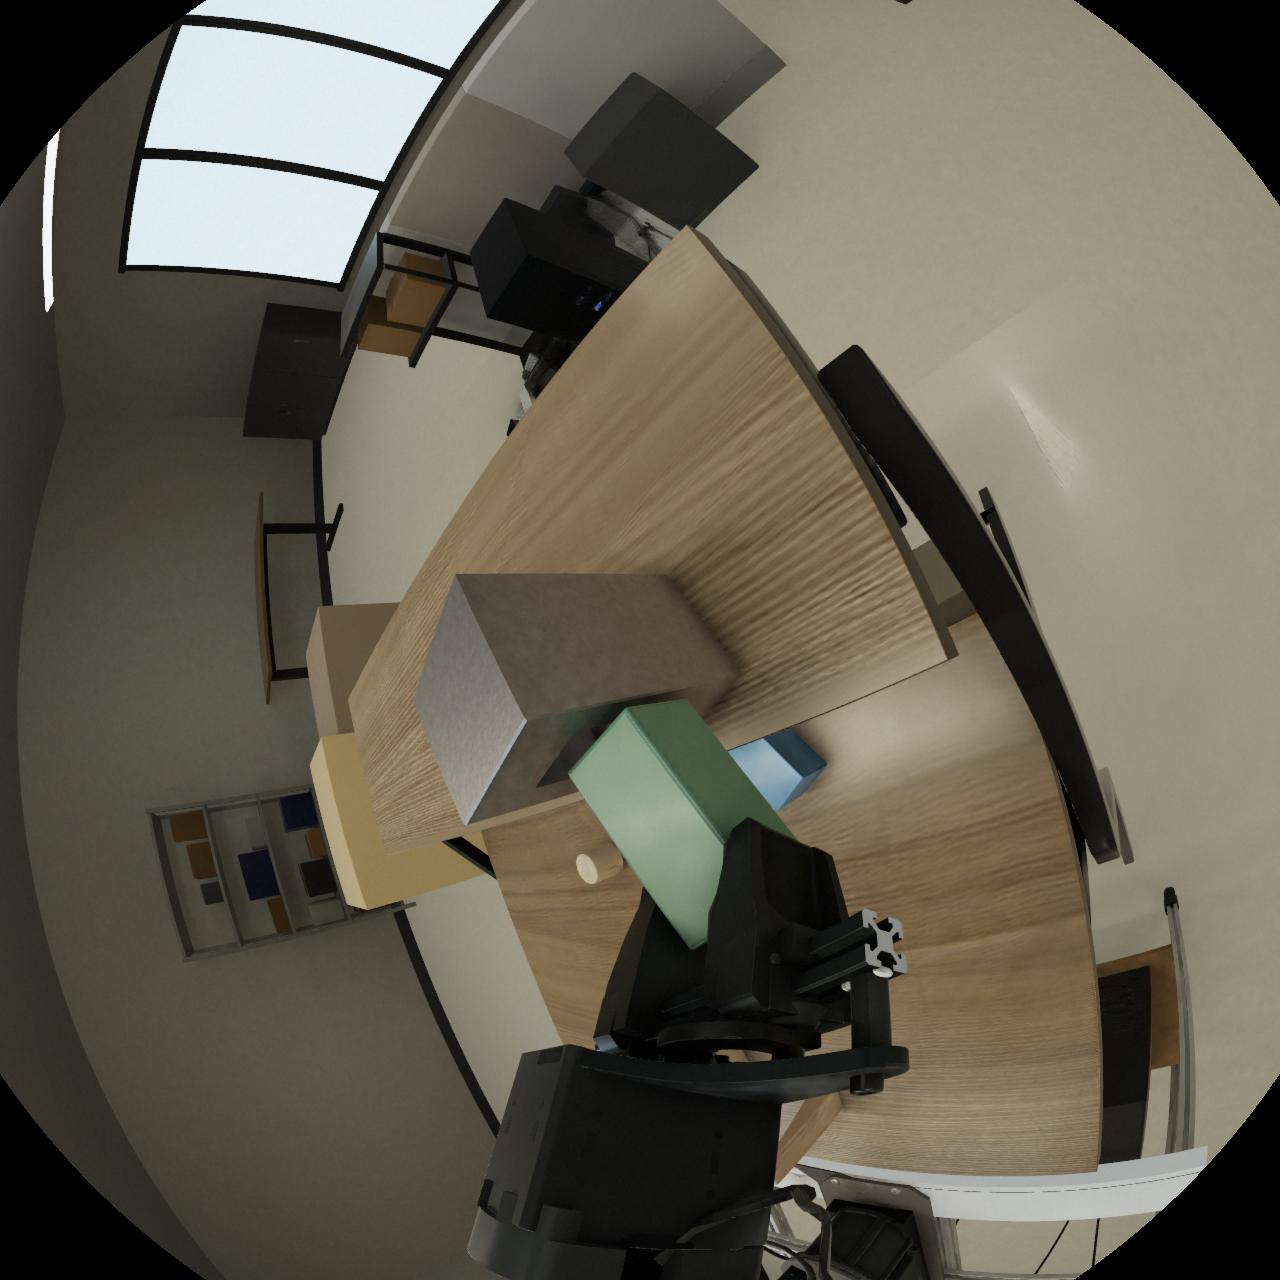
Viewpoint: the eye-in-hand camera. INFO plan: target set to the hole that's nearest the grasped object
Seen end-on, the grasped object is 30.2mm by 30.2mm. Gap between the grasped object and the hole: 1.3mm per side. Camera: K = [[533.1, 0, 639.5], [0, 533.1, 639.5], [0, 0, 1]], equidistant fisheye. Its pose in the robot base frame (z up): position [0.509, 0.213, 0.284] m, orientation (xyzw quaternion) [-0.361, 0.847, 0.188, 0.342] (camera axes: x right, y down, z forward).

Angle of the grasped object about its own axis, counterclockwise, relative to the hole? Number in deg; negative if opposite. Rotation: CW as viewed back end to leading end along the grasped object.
-11
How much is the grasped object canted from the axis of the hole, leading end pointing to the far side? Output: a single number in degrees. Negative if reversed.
-1
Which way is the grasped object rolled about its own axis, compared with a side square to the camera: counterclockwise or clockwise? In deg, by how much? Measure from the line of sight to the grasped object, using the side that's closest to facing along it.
Counterclockwise, 35°
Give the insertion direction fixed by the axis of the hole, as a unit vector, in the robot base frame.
[1.00, 0.00, 0.00]
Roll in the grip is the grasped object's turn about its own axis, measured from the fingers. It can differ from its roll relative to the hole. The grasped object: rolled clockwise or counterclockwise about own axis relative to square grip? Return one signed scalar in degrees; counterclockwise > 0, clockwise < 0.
-10
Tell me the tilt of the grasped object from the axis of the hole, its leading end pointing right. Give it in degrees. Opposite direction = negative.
-4
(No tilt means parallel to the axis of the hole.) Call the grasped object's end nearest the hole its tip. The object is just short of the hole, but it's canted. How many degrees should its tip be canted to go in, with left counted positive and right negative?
-4°
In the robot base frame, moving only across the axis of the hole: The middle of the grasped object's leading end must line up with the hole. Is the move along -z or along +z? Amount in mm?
+z, 1.0 mm
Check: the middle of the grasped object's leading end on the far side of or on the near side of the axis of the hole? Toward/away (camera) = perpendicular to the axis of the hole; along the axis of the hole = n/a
Near side
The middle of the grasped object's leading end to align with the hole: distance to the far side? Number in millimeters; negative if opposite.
10.4
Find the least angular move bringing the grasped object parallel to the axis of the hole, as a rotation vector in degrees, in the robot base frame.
[0, 3, -2]
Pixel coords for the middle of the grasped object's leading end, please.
(626, 734)
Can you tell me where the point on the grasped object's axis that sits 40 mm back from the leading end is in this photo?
(708, 846)
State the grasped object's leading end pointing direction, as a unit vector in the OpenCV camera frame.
[-0.56, -0.71, 0.42]
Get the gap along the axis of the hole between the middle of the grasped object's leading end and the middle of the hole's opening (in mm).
4.0 mm
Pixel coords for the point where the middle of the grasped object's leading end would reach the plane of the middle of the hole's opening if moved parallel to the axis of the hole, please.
(620, 723)
